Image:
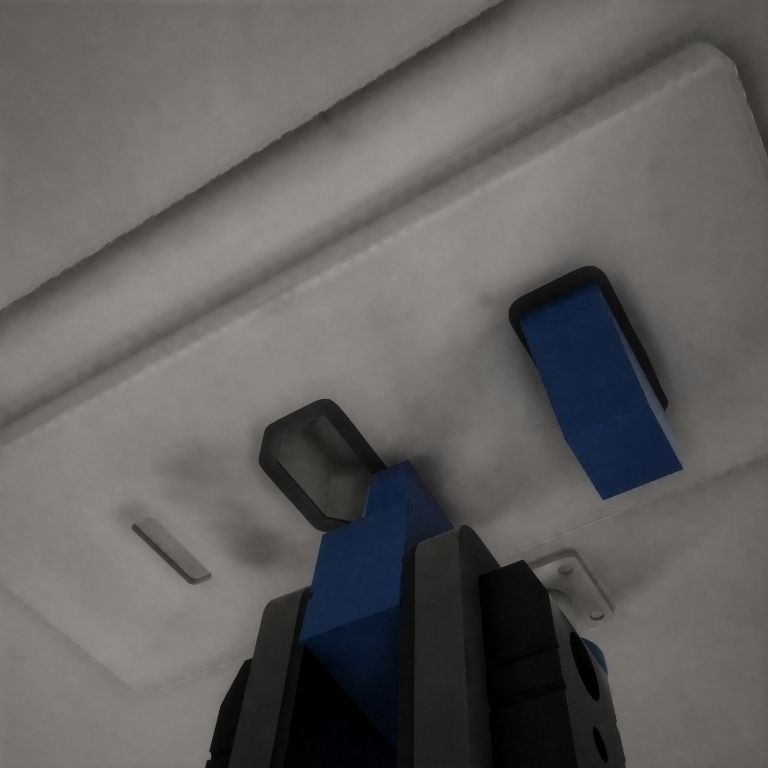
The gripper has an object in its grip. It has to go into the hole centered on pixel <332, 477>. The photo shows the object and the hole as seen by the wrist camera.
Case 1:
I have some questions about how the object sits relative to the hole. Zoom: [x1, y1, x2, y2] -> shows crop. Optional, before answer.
[260, 290, 710, 740]
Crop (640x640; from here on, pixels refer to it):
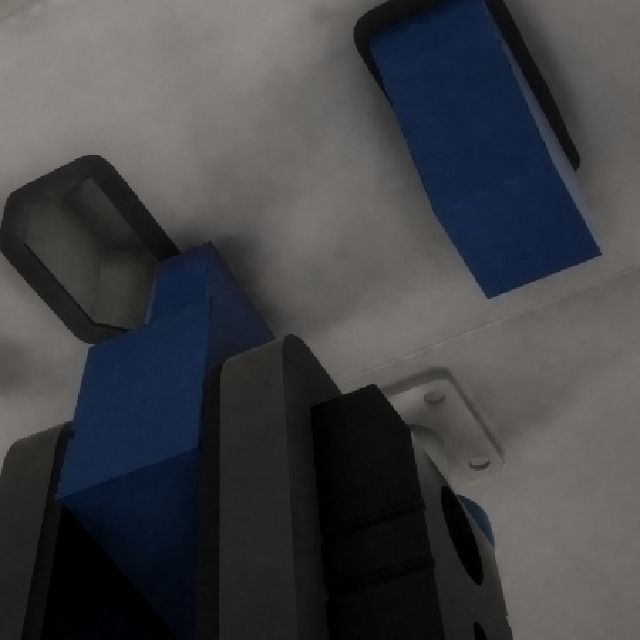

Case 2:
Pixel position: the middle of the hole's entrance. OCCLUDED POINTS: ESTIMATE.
(102, 267)

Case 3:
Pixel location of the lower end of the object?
(221, 326)

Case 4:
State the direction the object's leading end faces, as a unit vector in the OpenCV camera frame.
[0.09, -0.50, 0.86]

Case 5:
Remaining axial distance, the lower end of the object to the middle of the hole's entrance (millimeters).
3 mm

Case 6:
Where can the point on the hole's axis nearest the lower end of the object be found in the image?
(100, 289)

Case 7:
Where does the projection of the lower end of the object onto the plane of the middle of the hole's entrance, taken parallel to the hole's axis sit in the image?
(221, 303)

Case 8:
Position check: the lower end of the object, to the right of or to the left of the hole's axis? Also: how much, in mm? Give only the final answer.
11 mm right

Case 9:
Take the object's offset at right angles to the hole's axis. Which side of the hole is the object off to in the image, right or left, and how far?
Right, 11 mm

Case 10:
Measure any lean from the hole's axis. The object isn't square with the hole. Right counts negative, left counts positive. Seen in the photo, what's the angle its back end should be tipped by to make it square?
-4°

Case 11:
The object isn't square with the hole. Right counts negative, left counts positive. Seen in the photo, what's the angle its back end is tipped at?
4°

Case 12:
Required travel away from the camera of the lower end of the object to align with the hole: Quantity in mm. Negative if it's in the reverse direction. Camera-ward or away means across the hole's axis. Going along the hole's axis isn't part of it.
-4

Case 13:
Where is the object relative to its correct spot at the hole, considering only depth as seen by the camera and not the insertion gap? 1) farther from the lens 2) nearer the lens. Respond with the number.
1

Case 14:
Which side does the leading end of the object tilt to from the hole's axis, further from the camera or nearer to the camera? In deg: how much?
4° further

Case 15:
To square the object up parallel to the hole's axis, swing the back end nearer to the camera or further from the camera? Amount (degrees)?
4° further
